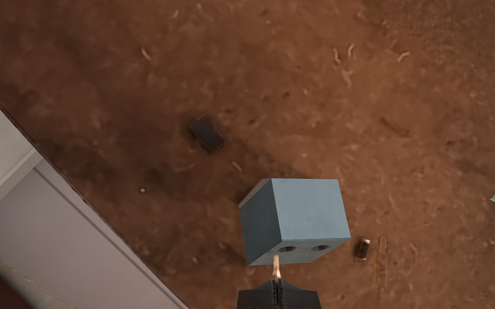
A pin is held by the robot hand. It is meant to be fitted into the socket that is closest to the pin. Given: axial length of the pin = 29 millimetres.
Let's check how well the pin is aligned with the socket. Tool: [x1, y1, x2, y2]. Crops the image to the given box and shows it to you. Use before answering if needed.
[230, 209, 330, 309]
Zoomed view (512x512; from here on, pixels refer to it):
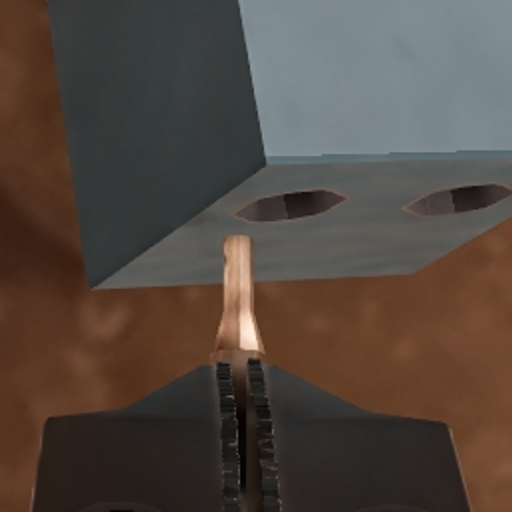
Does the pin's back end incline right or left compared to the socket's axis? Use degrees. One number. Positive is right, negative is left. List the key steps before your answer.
Leading end at (238, 238)
10 mm back along its center line: (238, 360)
If it were straight, that would be at (258, 359)
The difference has a component of 20.4 px left
At about 12.45 px/mm, that's 20.4 / 12.45 = 1.6 mm
Its back end leans asin(1.6 / 10) = 9° that way, so its leading end points right
Answer: -9
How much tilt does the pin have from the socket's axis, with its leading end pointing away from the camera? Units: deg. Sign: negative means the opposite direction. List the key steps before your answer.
Leading end at (238, 238)
10 mm back along its center line: (238, 360)
If it were straight, that would be at (258, 359)
The difference has a component of 0.5 px closer to the camera
At about 2.46 px/mm, that's 0.5 / 2.46 = 0.2 mm
Its back end leans asin(0.2 / 10) = 1° that way, so its leading end points farther from the camera
Answer: 1
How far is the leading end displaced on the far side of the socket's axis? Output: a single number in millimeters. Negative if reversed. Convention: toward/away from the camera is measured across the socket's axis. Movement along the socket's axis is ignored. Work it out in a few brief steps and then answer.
Leading end at (238, 238), socket at (290, 206)
Gap along the axis ≈ 2.7 mm
Pushed straight in, it lands at (233, 206)
Its miss has a component of 8.8 px closer to the camera
Scale that way ≈ 2.95 px/mm
Offset = 8.8 / 2.95 = 3.0 mm
Answer: -3.0
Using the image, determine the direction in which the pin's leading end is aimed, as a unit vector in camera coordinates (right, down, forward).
[0.02, -0.91, 0.41]
